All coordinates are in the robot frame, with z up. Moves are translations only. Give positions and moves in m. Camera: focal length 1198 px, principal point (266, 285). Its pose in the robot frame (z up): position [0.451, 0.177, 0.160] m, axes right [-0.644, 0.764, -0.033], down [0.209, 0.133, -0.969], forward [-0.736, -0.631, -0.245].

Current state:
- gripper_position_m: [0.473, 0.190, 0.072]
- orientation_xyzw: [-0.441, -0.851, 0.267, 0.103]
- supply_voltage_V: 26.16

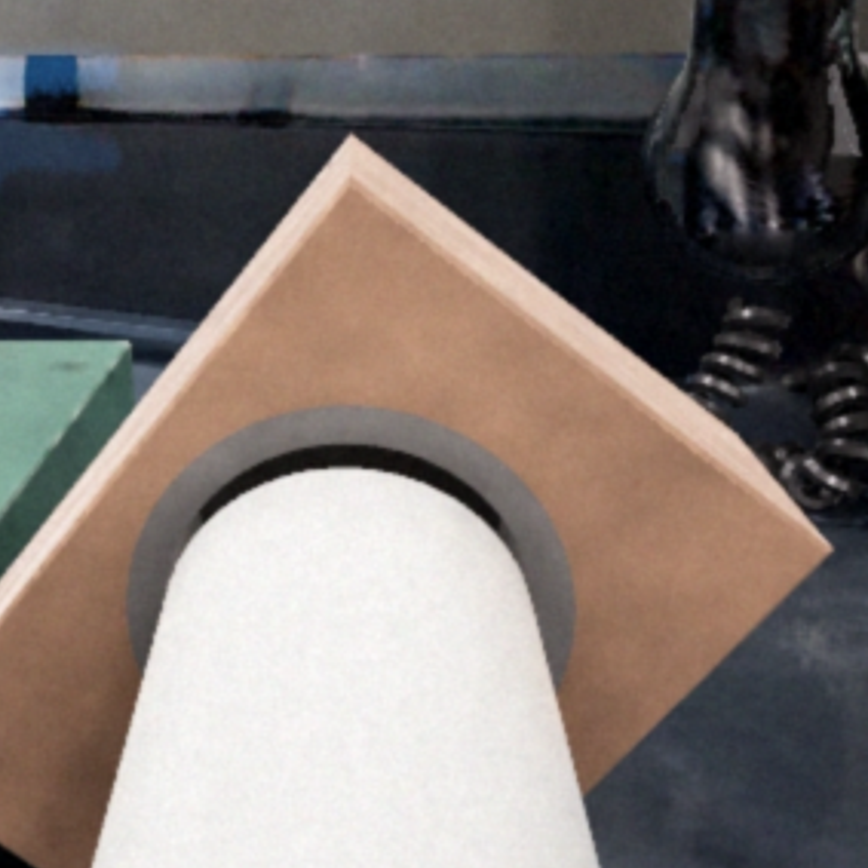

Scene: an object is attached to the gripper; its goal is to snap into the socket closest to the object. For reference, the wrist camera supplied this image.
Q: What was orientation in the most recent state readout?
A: [-0.441, -0.851, 0.267, 0.103]
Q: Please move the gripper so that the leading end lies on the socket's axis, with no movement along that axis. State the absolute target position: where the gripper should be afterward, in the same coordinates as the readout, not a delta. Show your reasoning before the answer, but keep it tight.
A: Now at [0.473, 0.190, 0.072]
Move by [0.000, 0.000, 0.001]
x: 0.473 + 0.000 = 0.473
y: 0.190 + 0.000 = 0.190
z: 0.072 + 0.001 = 0.073
Answer: [0.473, 0.190, 0.073]
